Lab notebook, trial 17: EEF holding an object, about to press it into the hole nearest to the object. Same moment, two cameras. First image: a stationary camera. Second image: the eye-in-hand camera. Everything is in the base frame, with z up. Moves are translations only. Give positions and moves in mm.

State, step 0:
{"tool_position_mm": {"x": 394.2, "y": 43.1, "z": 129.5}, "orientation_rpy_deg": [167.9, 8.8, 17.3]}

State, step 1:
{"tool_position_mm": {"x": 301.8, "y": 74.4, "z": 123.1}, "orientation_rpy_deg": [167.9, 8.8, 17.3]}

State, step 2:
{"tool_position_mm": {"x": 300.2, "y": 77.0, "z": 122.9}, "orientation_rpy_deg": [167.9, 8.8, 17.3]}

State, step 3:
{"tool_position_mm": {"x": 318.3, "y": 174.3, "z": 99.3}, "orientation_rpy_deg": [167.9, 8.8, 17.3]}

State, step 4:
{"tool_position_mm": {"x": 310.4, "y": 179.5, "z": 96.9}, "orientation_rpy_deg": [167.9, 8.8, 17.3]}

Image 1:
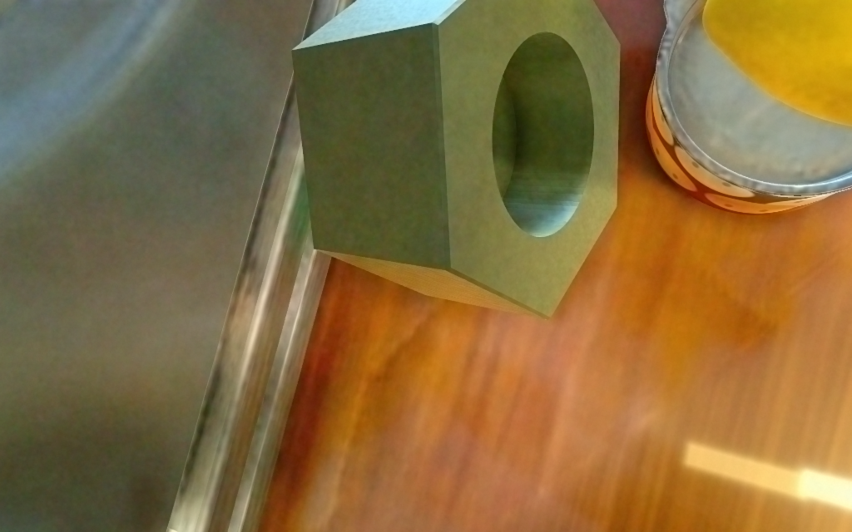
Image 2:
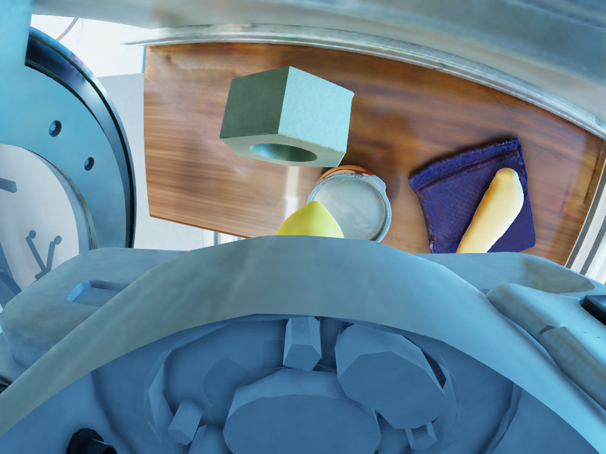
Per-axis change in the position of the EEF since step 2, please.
{"x": 10.2, "y": 102.5, "z": -26.0}

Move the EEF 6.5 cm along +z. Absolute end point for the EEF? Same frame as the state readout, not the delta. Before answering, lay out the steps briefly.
Now at {"x": 310.4, "y": 179.5, "z": 96.9}
Move by {"x": 0.0, "y": 0.0, "z": 65.0}
x: 310.4 + 0.0 = 310.4
y: 179.5 + 0.0 = 179.5
z: 96.9 + 65.0 = 161.9
Answer: {"x": 310.4, "y": 179.5, "z": 161.9}
